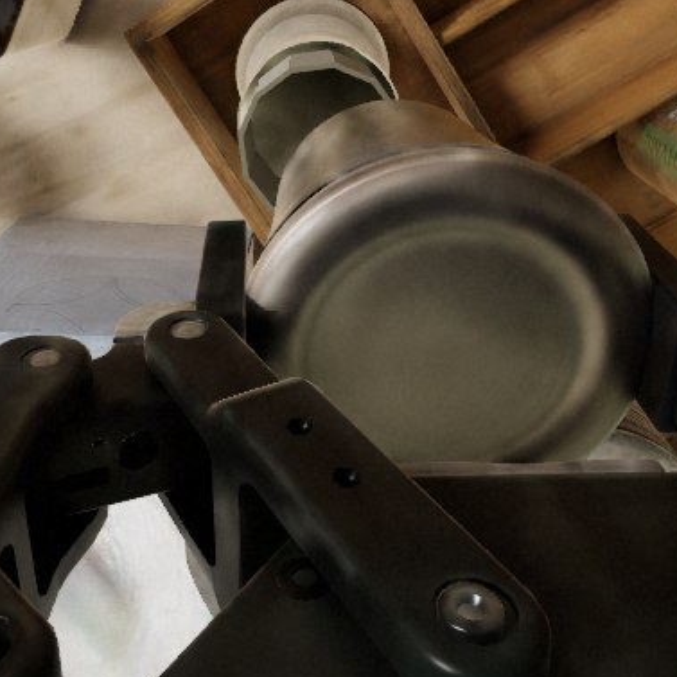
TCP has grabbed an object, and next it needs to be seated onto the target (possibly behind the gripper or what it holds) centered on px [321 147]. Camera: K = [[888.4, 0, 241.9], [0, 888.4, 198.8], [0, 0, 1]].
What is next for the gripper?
Swing the object's rear end 3 degrees left and 7 degrees up in the image, pivoting on its leading end. Move the object 13.7 mm left and 5.9 mm up in the image. Then push it straight on.
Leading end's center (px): (388, 205)
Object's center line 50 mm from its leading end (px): (433, 320)
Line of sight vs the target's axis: 11 degrees
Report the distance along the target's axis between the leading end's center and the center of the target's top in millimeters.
Can't tell exactly when looking along the axis: about 19 to 42 mm. A side view would settle it.
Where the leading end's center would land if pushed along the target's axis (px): (375, 170)
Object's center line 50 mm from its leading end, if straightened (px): (417, 285)
